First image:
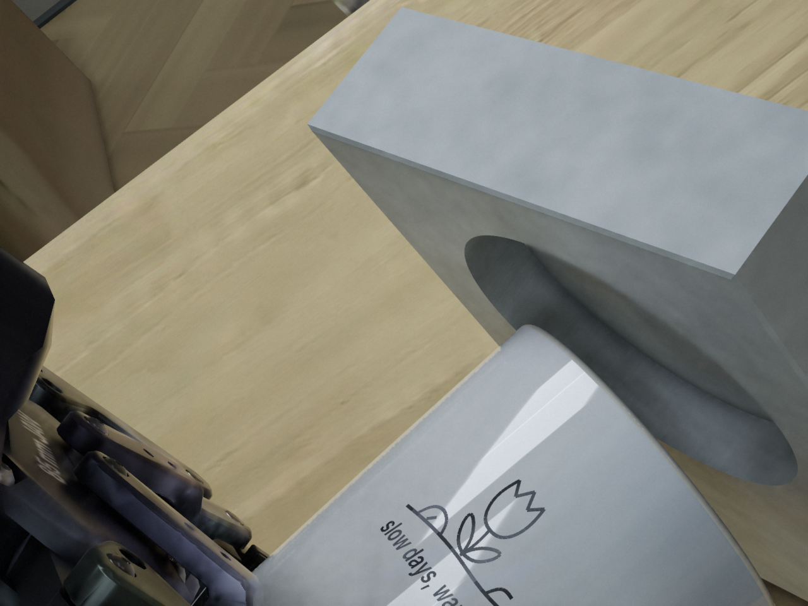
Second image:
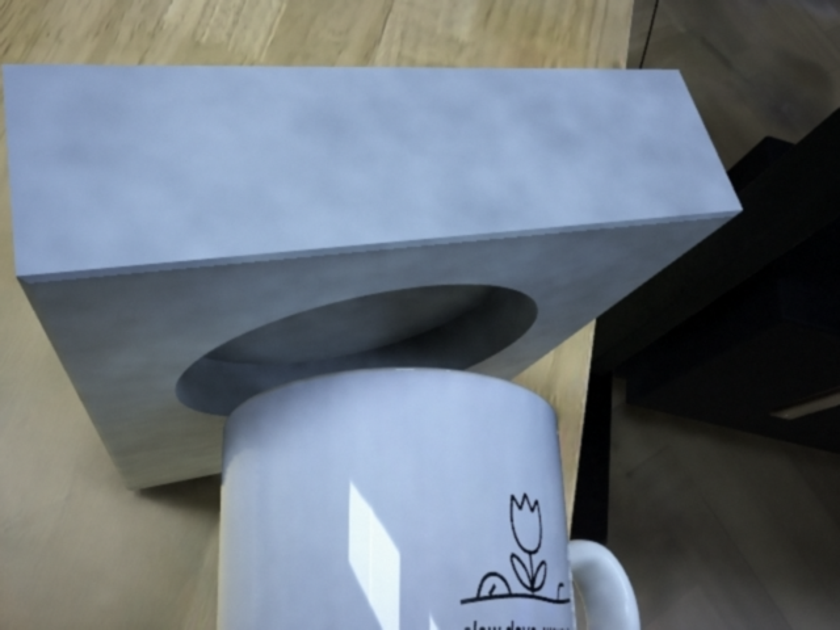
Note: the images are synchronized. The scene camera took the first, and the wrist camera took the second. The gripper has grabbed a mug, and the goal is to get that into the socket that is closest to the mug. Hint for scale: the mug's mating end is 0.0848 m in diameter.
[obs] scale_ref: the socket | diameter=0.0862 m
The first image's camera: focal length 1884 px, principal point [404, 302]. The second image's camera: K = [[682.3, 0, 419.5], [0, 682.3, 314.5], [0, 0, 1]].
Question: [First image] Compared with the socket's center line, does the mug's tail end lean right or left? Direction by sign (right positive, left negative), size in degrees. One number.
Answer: -14.5
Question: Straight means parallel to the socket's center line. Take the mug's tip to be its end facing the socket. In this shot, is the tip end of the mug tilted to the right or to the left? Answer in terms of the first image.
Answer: It's tilted to the right.
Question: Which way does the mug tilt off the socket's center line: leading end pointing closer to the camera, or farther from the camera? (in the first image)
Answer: Closer
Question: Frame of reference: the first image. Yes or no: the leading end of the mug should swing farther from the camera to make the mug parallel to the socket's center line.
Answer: Yes
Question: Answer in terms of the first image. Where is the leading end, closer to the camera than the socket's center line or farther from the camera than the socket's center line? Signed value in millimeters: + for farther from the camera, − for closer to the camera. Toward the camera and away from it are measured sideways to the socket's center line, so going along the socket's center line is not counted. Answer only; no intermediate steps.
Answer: 7.9
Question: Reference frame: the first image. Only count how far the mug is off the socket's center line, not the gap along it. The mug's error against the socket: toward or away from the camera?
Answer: Away
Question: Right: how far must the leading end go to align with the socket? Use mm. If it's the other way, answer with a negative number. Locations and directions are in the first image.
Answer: -18.0
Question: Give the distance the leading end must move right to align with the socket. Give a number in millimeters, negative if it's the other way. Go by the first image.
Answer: -18.0
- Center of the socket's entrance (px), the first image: [625, 363]
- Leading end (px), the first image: [649, 473]
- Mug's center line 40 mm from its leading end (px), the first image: [506, 591]
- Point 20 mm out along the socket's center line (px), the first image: [571, 436]
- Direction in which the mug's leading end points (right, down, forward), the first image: [0.78, -0.62, 0.09]
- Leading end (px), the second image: [392, 432]
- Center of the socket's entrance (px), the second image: [364, 361]
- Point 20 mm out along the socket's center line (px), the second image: [383, 443]
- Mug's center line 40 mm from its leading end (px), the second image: [397, 597]
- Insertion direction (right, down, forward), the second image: [-0.25, -0.91, 0.32]
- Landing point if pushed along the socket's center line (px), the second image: [379, 378]
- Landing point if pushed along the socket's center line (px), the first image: [688, 419]
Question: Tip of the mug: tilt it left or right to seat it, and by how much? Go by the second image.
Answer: Left by 11.5°
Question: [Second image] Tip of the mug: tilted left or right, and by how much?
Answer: Right by 11.5°
